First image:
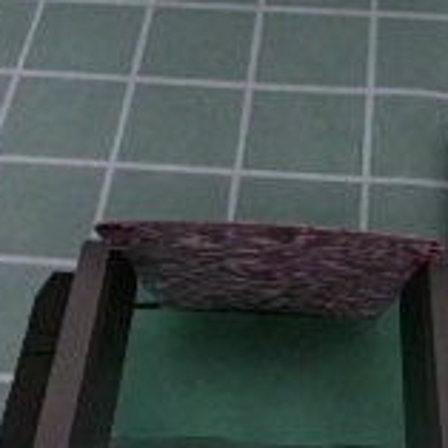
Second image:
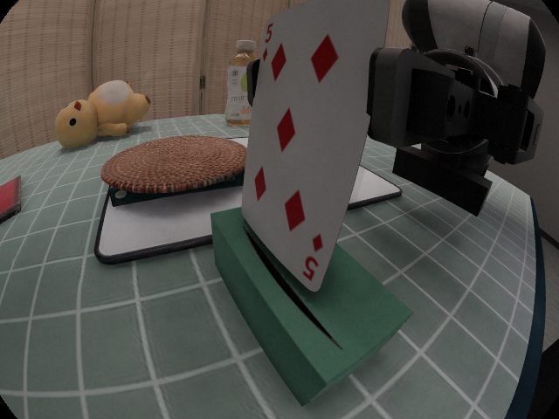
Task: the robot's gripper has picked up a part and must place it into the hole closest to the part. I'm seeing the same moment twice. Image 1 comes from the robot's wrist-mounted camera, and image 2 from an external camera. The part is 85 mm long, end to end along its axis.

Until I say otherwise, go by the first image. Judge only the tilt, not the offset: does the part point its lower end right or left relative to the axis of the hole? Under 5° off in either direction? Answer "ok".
ok
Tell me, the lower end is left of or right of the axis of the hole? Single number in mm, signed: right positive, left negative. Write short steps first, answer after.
Lower end at [269, 313], hole at [227, 307]
Gap along the axis ≈ 4.8 mm
Pushed straight in, it lands at [270, 317]
Its miss has a component of 38.5 px right
Scale that way ≈ 3.71 px/mm
Offset = 38.5 / 3.71 = 10.4 mm
Answer: 10.4
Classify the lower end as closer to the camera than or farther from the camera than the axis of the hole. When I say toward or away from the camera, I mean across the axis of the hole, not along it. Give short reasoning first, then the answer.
The first image: lower end at [269, 313], hole at [227, 307]
The second image: lower end at [268, 246], hole at [278, 278]
Let g be the gap along the axis, d the offset away from the first image's camera, and s the offset to the right in the first image
s ≈ 10.4 mm
In the first image it looks -5.7 mm out along the axis: 0.28 g + 0.96 d - 0.09 s = -5.7
In the second image it looks 11.3 mm out along the axis: 0.66 g - 0.64 d + 0.4 s = 11.3
Solving: g = 4.7 mm, d = -6.3 mm
Answer: Closer
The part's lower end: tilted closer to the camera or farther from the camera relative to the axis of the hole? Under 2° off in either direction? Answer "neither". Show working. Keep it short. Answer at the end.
Lower end at [269, 313]
50 mm back along its center line: [269, 274]
If it were straight, that would be at [258, 250]
The difference has a component of 25.8 px closer to the camera
At about 4.74 px/mm, that's 25.8 / 4.74 = 5.4 mm
Its back end leans asin(5.4 / 50) = 6° that way, so its lower end points farther from the camera
Answer: Farther
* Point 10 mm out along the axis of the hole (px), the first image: [223, 297]
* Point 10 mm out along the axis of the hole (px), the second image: [281, 258]
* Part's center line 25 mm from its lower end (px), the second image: [279, 183]
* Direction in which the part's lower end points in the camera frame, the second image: [-0.15, 0.89, 0.44]
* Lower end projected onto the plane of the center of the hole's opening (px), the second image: [267, 255]
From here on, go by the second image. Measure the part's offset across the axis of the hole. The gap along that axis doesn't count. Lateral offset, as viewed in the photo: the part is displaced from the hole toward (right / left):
Left
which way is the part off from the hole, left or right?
left
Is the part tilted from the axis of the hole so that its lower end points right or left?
Left
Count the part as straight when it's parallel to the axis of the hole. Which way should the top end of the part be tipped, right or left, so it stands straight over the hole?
It should be tipped left.
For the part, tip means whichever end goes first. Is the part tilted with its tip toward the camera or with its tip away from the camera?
It's tilted 6° with its tip toward the camera.
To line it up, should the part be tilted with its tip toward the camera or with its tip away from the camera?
Tilt it 6° with its tip away from the camera.
